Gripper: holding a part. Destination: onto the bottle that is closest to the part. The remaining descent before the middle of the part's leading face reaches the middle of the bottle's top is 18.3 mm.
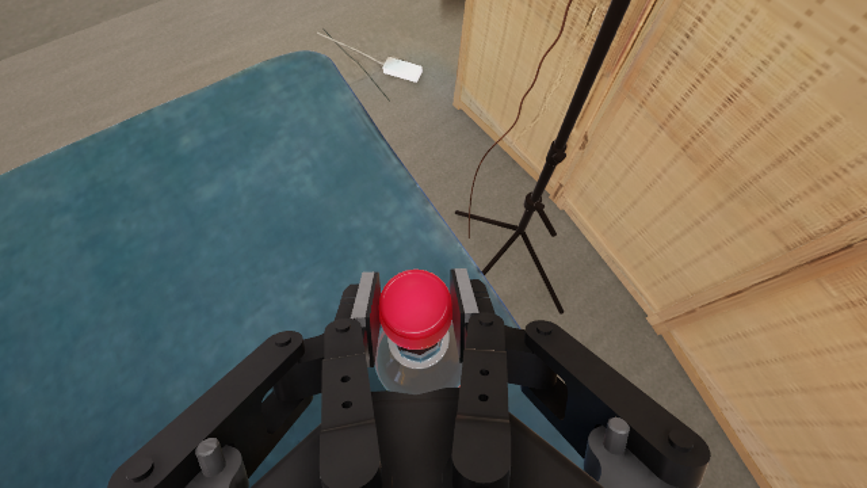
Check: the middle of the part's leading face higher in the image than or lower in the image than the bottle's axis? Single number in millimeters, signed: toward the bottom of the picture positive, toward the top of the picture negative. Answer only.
-3.7
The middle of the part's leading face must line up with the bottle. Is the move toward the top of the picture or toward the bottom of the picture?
down
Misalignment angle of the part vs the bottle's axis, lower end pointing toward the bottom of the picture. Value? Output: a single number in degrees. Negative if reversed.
2
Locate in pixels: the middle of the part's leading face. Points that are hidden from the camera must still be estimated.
(416, 313)
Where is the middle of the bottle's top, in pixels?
(417, 330)
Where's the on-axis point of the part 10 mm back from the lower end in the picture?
(415, 307)
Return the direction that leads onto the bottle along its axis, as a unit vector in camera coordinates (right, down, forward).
[0.00, 0.40, 0.92]
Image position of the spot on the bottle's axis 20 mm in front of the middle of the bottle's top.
(415, 320)
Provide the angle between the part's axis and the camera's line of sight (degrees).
15
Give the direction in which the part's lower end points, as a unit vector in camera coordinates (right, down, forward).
[-0.02, 0.42, 0.91]
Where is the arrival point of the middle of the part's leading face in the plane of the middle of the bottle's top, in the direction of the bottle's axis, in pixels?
(417, 322)
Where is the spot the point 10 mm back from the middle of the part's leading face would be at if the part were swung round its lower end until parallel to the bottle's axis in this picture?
(415, 307)
